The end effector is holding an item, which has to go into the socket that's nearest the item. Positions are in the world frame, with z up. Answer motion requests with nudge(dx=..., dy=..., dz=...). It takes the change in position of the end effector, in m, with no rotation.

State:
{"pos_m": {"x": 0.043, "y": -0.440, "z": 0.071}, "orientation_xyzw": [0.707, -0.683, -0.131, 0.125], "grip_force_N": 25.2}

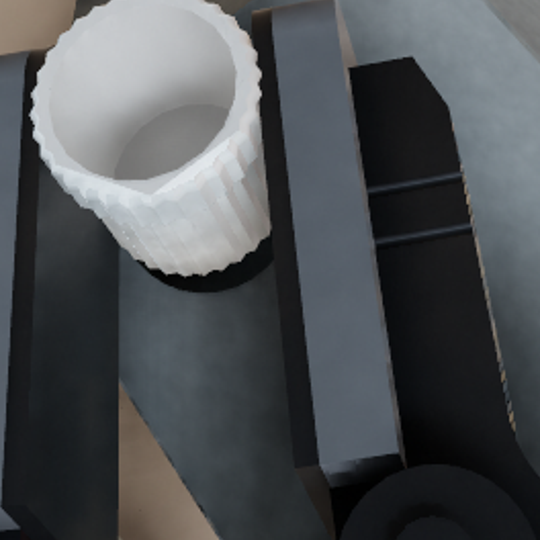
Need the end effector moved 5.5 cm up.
nudge(dx=0.000, dy=0.000, dz=0.055)
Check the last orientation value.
[0.707, -0.683, -0.131, 0.125]
